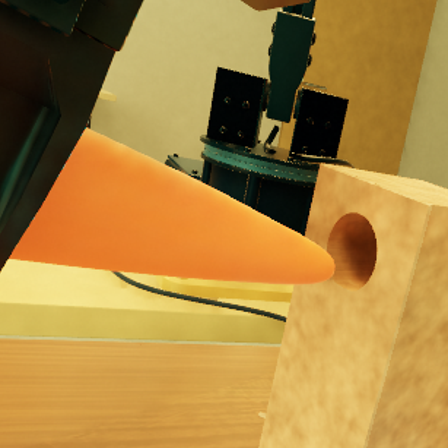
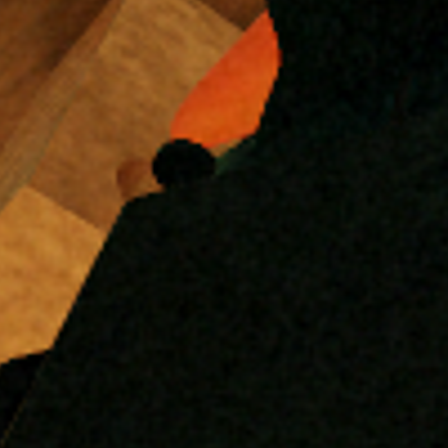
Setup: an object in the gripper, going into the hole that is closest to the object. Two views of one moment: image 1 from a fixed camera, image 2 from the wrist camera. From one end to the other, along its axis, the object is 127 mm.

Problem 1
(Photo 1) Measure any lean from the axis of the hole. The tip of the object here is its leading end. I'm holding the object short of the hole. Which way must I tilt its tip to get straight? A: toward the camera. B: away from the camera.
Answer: B
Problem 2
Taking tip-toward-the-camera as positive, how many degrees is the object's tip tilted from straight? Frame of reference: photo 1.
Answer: 9 degrees
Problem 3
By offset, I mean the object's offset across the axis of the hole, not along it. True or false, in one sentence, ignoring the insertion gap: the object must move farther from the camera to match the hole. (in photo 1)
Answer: True, it must move farther from the camera.
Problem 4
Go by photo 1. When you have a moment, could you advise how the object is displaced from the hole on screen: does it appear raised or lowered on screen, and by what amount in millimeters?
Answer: Lowered, 4.4 mm
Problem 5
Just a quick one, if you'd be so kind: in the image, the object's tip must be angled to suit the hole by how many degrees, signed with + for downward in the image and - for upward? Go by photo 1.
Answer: -12°
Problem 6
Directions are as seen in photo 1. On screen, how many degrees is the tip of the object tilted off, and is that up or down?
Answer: 12°, down
